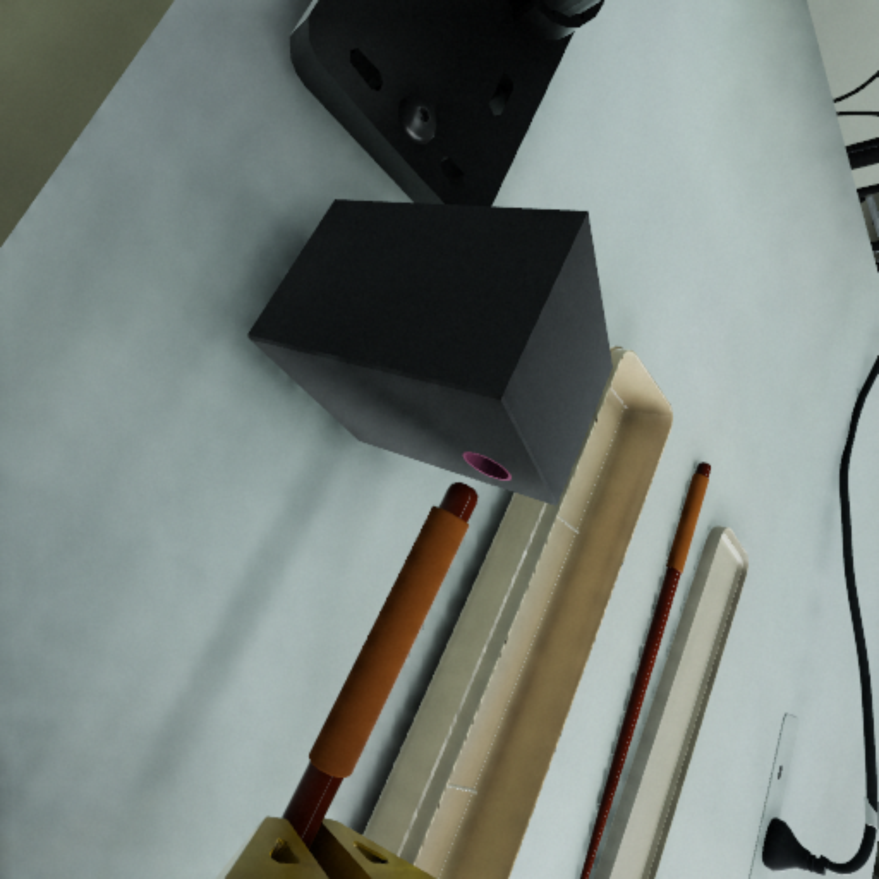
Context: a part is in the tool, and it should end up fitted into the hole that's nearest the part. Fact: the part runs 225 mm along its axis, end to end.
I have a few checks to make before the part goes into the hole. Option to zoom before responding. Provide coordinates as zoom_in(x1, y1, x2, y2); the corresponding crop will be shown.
zoom_in(320, 420, 580, 680)
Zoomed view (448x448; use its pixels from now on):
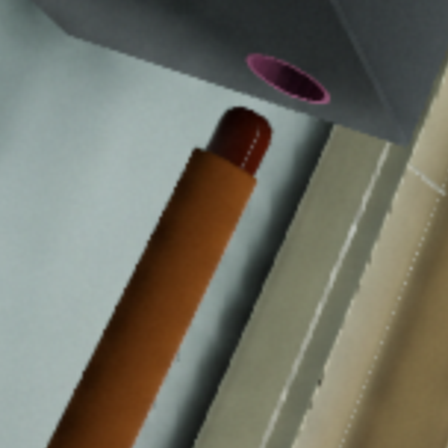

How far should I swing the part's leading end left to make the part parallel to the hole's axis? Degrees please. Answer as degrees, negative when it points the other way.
2

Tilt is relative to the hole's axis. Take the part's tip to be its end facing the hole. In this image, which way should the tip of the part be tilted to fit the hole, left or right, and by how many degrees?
Left, 2 degrees

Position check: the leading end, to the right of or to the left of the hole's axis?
Left

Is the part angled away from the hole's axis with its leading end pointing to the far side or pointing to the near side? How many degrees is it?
1 degree to the near side

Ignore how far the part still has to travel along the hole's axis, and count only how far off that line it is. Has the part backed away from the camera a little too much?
No

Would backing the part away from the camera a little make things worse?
No
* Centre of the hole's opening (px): (287, 79)
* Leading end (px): (253, 113)
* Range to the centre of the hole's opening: 12.4 cm
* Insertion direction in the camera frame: [0.42, -0.86, 0.28]
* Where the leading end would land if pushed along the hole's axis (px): (274, 67)
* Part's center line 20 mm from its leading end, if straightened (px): (186, 260)
